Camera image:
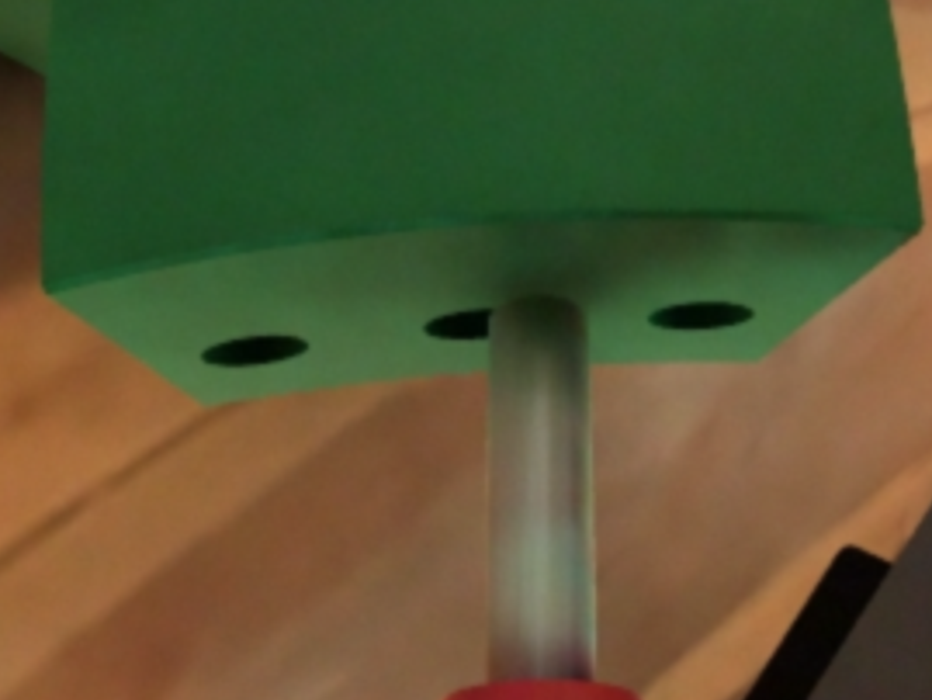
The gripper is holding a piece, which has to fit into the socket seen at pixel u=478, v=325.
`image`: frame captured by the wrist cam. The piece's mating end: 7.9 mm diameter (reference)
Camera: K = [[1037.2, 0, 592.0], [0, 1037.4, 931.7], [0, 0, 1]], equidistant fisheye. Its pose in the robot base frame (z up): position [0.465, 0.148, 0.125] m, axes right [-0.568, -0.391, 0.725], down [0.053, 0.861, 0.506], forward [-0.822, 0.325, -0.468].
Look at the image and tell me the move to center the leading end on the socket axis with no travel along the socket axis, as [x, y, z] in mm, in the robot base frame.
[-2.5, 2.7, -7.8]
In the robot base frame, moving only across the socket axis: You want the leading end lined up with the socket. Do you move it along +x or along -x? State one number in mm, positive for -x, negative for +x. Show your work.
Move right ≈ -4.9 mm, along [-0.60, -0.45, 0.66]
Move farther from the camera ≈ 7.1 mm, along [-0.76, 0.07, -0.64]
x: -4.9 × -0.6 + 7.1 × -0.76 = -2.5 mm
Answer: 2.5
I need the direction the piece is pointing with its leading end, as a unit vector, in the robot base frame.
[-0.02, -0.86, -0.51]
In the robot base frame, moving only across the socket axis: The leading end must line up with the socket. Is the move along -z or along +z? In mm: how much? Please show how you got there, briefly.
Move right ≈ -4.9 mm, along [-0.60, -0.45, 0.66]
Move farther from the camera ≈ 7.1 mm, along [-0.76, 0.07, -0.64]
z: -4.9 × 0.66 + 7.1 × -0.64 = -7.8 mm
Answer: 7.8 mm -z
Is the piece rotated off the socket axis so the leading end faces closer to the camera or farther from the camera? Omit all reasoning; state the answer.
farther
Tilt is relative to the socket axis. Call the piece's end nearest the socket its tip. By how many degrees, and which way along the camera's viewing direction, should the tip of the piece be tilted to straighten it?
16° toward the camera
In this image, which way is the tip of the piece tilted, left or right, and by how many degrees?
Right, 4 degrees
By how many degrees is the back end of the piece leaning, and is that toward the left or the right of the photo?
4°, toward the left.
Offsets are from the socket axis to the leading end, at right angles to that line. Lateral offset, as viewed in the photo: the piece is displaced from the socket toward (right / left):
Right
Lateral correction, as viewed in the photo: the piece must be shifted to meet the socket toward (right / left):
Left
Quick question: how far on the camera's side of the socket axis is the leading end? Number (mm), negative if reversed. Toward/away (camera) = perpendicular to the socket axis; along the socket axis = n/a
7.1
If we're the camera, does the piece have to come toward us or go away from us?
away from us
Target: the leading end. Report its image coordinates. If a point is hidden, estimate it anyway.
(539, 319)
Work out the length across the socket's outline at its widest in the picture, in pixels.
111
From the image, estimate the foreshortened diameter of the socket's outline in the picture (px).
29
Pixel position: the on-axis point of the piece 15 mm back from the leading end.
(539, 488)
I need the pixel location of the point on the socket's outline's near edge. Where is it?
(475, 309)
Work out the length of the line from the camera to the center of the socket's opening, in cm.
9.2 cm
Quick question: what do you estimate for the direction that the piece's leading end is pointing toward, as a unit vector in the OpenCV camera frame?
[-0.02, -1.00, -0.03]
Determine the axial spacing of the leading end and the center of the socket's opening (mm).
1.9
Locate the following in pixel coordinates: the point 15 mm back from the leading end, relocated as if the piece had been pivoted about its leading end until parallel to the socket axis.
(552, 501)
